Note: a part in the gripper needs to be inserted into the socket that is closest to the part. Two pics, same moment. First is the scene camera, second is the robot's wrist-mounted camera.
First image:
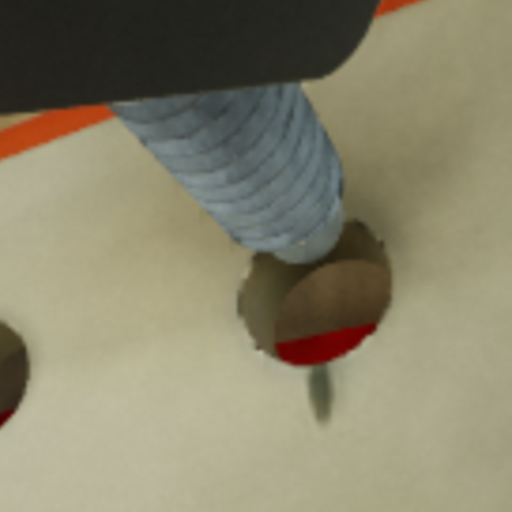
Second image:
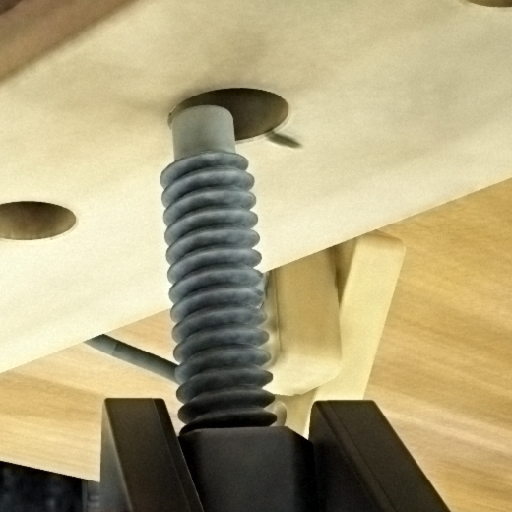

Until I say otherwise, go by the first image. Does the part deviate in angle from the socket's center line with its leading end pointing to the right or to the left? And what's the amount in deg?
0 degrees

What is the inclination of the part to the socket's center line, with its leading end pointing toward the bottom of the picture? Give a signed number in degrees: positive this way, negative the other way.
-2

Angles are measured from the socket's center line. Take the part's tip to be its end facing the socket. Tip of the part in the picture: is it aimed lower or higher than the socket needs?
higher

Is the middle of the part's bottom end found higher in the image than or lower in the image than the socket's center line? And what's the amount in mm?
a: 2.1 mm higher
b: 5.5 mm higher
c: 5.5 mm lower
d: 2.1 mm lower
b

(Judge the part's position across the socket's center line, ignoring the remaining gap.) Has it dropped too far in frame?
No
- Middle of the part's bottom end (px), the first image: (306, 228)
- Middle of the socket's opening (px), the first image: (312, 290)
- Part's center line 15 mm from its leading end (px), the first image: (251, 153)
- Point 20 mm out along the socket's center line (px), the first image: (234, 194)
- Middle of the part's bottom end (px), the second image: (201, 117)
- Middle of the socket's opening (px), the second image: (229, 117)
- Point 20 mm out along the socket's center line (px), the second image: (238, 268)
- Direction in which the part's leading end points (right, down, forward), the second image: [-0.03, -0.95, 0.30]
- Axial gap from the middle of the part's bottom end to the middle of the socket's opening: 1.9 mm
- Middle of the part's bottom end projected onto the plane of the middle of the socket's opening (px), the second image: (200, 102)
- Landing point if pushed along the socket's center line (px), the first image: (312, 237)
